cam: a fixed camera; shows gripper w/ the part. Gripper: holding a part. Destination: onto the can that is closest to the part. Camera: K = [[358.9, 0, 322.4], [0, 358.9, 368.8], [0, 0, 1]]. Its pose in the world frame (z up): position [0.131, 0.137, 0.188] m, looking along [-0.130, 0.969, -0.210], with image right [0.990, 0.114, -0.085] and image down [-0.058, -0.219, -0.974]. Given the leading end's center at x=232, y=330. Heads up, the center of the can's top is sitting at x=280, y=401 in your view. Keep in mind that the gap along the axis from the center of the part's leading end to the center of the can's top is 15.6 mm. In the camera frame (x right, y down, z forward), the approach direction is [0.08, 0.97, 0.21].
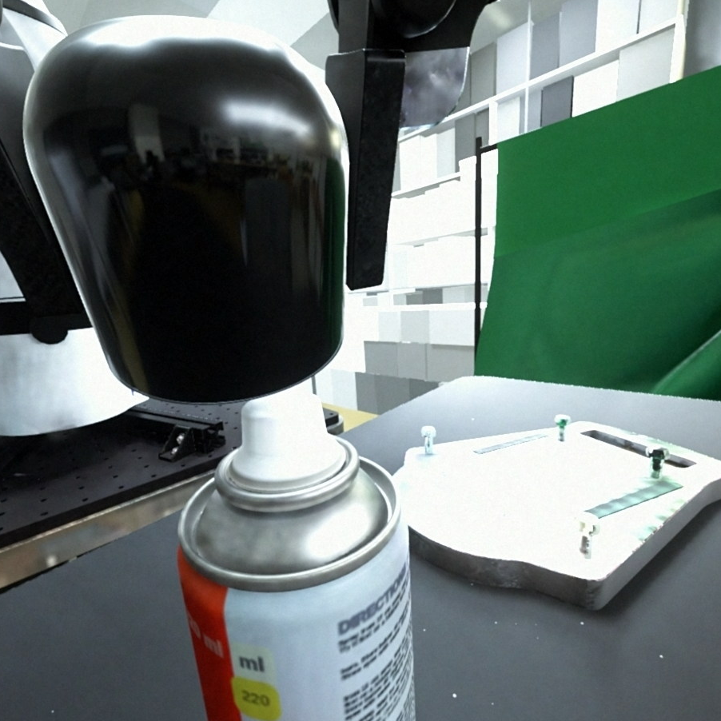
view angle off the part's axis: 61°
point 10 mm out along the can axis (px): x=275, y=356
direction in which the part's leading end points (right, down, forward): [-0.01, 0.81, 0.59]
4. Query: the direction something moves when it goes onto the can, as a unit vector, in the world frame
[0.00, 0.00, -1.00]
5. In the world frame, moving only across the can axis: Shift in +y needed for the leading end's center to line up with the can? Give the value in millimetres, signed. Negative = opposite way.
-8
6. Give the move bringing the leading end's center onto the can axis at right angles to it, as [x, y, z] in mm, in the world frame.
[11.8, -7.5, 0.0]
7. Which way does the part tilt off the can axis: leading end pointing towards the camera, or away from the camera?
away
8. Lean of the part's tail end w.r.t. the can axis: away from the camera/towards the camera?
towards
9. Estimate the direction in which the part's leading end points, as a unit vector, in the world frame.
[-0.13, 0.39, -0.91]
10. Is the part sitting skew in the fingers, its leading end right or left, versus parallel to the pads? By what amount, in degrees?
left, 1°
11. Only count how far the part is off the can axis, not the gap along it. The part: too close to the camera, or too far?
Too far
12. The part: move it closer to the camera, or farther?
Closer
